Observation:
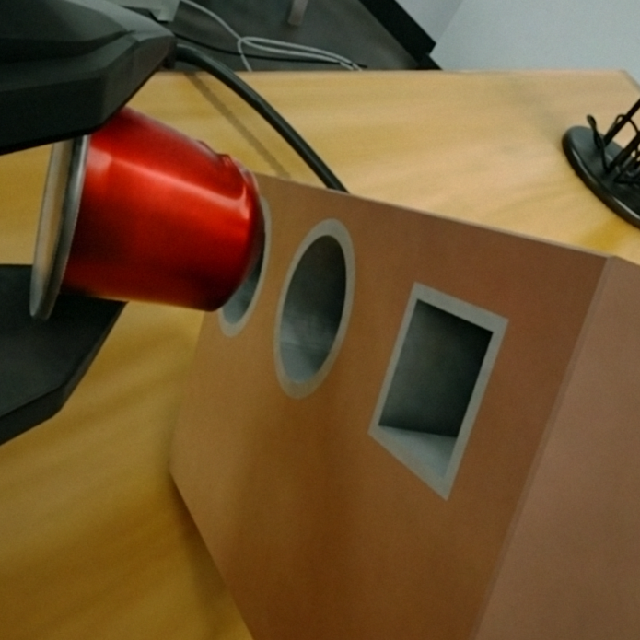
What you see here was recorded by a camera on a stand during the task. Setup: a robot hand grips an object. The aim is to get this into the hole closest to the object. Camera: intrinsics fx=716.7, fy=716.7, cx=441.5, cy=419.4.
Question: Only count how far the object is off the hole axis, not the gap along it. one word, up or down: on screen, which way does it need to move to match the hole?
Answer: down
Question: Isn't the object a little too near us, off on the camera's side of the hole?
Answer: Yes
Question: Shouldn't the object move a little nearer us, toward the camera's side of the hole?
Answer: No
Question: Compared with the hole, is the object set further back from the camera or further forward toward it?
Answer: Further forward
